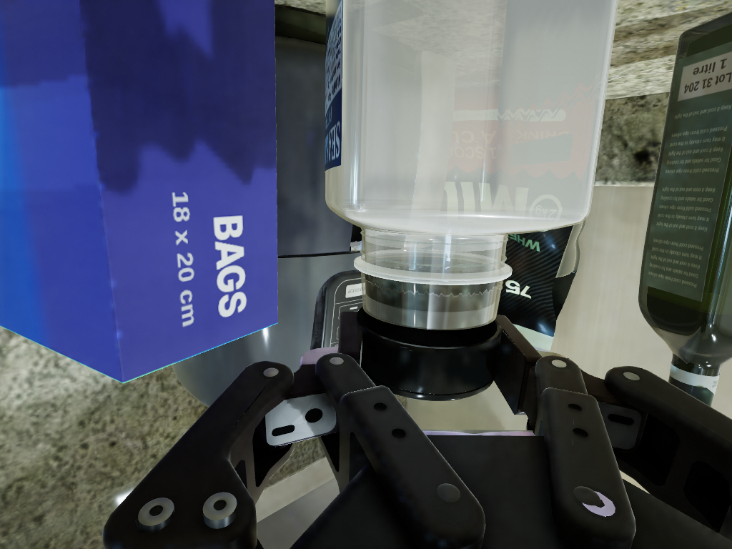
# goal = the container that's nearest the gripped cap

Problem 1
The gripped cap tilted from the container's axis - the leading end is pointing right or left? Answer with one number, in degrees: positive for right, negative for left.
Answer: 1

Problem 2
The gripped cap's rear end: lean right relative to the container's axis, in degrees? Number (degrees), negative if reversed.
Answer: -1

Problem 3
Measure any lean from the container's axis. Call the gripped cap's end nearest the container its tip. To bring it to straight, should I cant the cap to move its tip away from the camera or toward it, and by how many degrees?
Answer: Tip away from the camera, 3°

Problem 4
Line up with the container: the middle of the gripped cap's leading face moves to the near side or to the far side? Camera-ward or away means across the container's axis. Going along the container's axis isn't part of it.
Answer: Near side

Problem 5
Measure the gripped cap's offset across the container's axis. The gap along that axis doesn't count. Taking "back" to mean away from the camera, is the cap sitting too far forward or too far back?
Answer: too far back

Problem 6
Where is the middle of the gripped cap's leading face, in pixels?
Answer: (427, 318)

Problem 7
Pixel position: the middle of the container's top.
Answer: (428, 308)

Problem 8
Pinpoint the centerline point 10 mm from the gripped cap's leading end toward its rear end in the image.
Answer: (425, 342)

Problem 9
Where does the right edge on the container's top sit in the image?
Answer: (496, 313)

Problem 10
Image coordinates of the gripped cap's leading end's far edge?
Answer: (428, 296)

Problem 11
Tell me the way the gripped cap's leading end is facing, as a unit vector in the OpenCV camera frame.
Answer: [0.04, -0.96, -0.26]

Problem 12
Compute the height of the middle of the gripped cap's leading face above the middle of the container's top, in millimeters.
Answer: 5.1 mm

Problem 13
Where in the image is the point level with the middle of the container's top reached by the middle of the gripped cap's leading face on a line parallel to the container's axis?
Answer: (427, 305)

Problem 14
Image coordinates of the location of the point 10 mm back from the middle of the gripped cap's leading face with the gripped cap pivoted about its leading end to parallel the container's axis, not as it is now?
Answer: (425, 342)

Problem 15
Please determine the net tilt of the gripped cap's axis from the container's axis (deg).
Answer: 4°
